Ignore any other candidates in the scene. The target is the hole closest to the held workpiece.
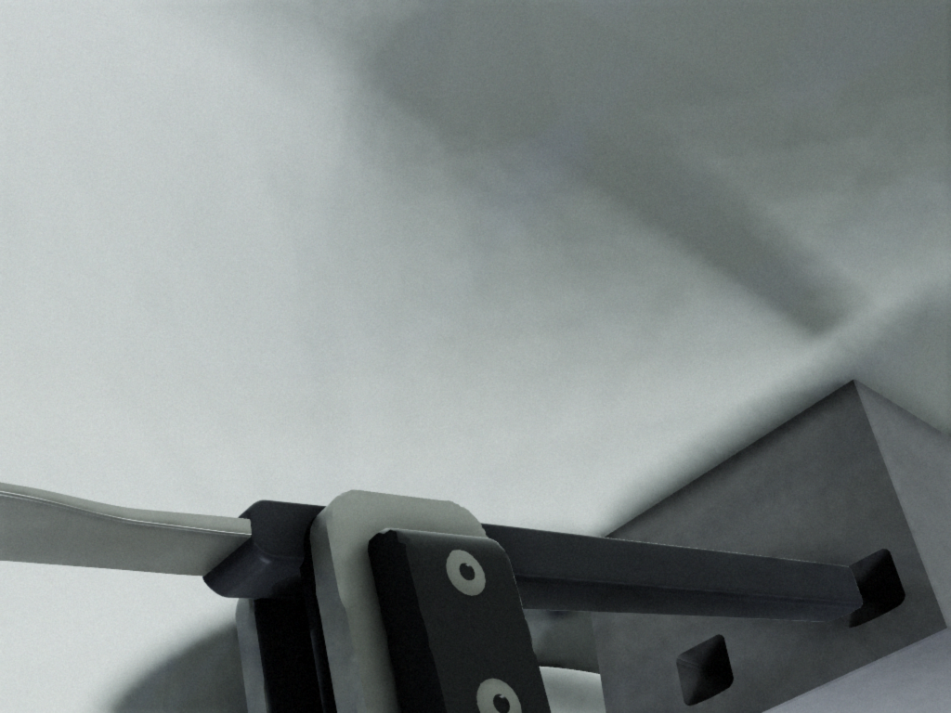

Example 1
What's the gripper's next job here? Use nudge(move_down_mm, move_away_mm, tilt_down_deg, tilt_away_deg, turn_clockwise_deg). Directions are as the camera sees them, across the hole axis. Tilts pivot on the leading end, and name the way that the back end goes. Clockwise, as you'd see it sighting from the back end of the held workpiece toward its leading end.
nudge(-2.9, -0.2, -11, 6, -4)
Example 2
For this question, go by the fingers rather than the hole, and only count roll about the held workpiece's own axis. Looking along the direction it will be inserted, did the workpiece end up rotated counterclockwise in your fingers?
No
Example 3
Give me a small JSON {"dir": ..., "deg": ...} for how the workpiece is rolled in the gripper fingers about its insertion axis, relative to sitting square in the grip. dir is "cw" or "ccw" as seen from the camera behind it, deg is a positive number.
{"dir": "cw", "deg": 5}
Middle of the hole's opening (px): (867, 588)
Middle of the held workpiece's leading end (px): (838, 594)
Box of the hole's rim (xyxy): [829, 545, 908, 632]
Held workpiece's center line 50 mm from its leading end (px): (636, 578)
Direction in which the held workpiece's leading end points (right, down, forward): [0.78, 0.18, 0.60]
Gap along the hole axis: 6 mm
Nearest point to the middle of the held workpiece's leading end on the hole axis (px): (845, 579)
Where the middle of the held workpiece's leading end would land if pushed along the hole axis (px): (860, 604)
